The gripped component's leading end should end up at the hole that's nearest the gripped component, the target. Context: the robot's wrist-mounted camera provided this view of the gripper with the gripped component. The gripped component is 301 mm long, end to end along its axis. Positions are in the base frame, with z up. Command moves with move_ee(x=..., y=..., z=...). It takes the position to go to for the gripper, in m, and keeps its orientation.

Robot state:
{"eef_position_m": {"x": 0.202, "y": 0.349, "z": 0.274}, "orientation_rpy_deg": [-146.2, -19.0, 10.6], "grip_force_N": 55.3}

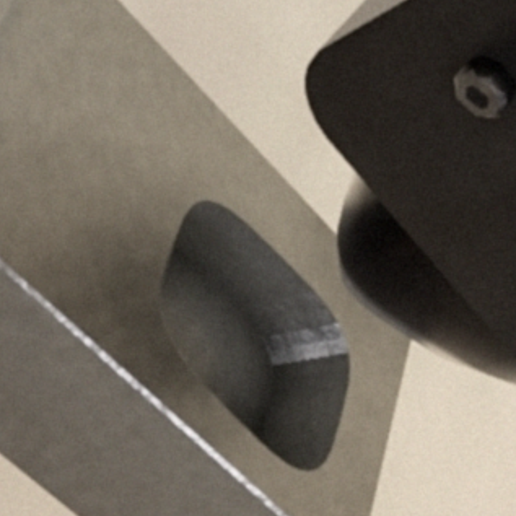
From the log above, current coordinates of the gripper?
{"x": 0.202, "y": 0.349, "z": 0.274}

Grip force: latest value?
55.3 N

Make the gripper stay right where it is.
move_ee(x=0.202, y=0.349, z=0.274)
